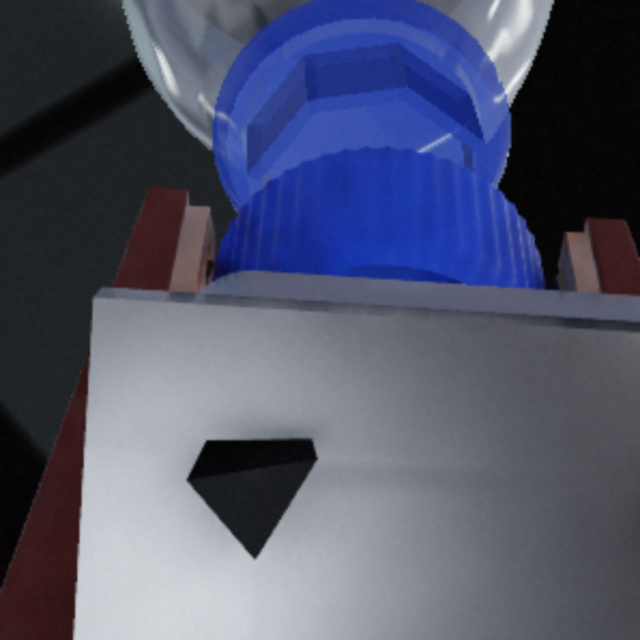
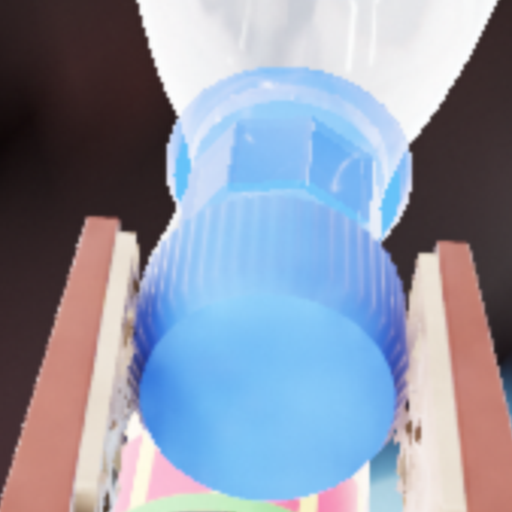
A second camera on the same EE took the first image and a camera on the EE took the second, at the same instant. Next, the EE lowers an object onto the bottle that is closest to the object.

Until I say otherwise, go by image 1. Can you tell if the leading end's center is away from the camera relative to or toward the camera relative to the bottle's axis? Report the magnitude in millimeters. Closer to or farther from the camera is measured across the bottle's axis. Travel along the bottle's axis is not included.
Away, 3.0 mm
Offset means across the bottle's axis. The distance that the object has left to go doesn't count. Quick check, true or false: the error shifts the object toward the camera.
False
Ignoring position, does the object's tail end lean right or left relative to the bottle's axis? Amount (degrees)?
Left, 4 degrees
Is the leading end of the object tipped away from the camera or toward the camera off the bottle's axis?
Toward
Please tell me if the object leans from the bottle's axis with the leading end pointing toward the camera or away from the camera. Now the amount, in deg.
Toward, 6 degrees
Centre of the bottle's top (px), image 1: (372, 202)
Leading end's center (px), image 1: (378, 288)
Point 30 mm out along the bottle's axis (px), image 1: (395, 361)
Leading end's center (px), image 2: (271, 308)
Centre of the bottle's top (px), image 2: (278, 257)
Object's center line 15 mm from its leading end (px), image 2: (267, 394)
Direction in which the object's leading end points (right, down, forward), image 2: [0.02, -0.40, 0.92]
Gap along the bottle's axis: 12.0 mm
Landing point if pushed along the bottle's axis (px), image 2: (279, 238)
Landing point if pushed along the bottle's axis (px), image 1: (370, 230)
